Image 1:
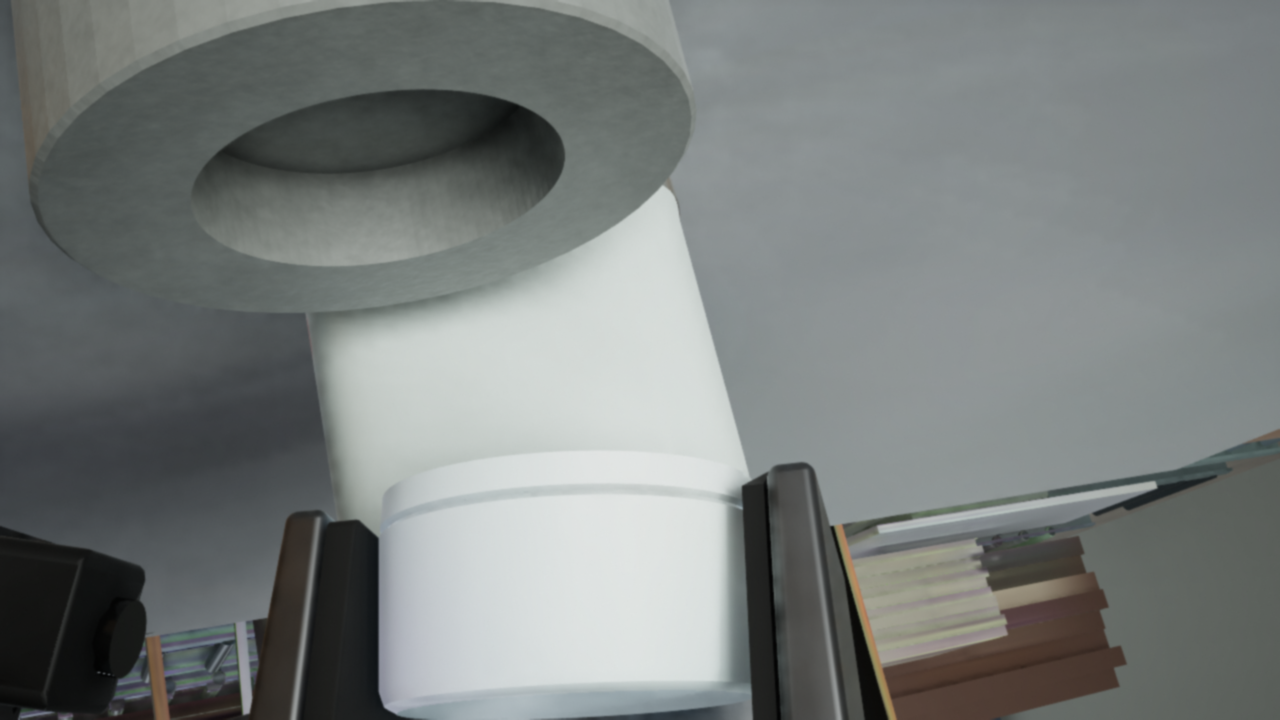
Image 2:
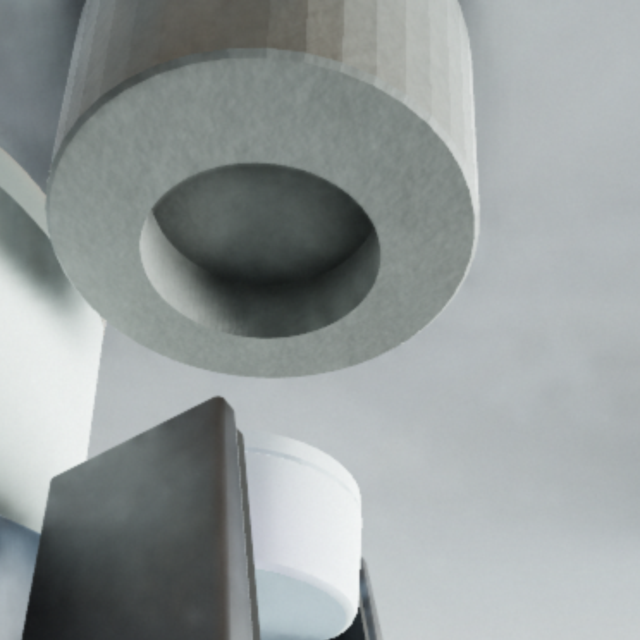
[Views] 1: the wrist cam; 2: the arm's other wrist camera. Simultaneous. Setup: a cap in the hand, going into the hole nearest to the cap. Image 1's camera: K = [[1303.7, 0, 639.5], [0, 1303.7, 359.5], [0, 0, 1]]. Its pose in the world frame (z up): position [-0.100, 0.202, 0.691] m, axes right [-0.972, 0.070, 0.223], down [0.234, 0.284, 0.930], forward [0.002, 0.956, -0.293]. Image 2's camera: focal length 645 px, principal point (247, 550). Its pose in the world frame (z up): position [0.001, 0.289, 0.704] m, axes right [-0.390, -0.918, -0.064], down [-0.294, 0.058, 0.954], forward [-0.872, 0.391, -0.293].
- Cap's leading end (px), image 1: (569, 497)
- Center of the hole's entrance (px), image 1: (384, 188)
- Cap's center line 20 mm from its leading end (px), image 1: (576, 701)
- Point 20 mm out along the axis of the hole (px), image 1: (416, 364)
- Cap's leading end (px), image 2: (247, 499)
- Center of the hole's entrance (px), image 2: (259, 265)
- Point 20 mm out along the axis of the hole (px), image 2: (252, 372)
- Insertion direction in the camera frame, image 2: [0.06, -0.95, 0.29]
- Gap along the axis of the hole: 36.1 mm
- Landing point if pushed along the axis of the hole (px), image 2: (260, 316)
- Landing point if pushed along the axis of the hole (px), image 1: (501, 180)

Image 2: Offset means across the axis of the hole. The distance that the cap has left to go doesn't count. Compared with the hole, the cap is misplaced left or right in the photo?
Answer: Right

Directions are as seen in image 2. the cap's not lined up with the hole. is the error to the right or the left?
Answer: to the right

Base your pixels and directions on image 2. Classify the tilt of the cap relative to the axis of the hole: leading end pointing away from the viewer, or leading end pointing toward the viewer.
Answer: Away

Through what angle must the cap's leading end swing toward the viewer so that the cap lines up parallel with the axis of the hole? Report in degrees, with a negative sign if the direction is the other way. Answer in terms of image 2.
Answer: 10

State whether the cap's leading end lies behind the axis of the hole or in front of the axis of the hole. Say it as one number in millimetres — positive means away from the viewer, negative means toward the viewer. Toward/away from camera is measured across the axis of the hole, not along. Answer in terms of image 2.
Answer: 12.8

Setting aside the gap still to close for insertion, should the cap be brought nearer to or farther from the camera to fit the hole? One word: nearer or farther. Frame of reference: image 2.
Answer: nearer

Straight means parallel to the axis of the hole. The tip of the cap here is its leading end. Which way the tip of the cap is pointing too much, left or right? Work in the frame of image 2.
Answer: It points too much to the right.

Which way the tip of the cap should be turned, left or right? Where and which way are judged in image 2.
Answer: It should be turned to the left.

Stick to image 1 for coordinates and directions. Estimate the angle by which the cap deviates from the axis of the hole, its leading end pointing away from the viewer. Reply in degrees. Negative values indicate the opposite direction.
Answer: 1

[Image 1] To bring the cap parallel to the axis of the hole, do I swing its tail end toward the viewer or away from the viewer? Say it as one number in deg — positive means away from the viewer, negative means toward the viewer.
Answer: 1
